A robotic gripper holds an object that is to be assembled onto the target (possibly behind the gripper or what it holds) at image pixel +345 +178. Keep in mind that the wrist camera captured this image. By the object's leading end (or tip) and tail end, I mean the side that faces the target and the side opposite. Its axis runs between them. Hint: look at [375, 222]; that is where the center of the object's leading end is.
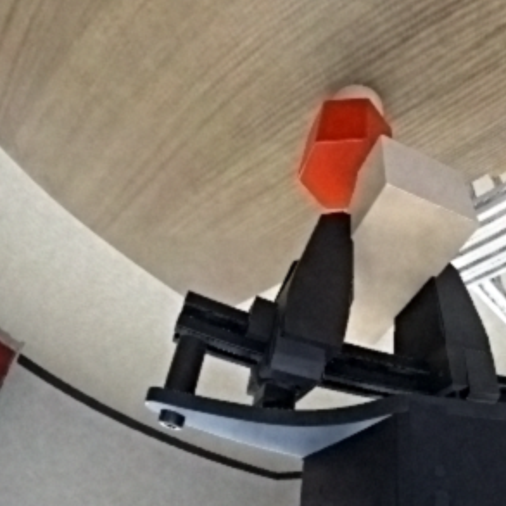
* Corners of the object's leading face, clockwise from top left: [380, 132], [460, 170], [370, 289], [302, 265]
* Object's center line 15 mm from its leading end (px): [376, 251]
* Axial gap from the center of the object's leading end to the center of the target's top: 39.9 mm
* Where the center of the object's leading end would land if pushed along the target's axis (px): [374, 158]
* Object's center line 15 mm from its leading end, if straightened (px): [375, 254]
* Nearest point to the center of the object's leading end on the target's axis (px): [339, 243]
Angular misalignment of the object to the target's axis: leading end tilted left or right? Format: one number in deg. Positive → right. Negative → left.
-1
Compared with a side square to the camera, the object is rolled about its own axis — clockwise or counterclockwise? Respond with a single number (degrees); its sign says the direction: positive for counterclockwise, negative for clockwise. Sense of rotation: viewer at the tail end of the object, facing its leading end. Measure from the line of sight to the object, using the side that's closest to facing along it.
-30
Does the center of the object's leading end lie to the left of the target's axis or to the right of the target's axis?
Right
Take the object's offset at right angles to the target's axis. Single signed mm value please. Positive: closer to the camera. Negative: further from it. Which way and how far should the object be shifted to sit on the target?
-11.2
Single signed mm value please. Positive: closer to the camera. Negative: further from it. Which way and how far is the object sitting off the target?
11.2
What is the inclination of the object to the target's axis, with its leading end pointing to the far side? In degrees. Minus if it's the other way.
+5
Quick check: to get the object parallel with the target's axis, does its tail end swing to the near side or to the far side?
Far side
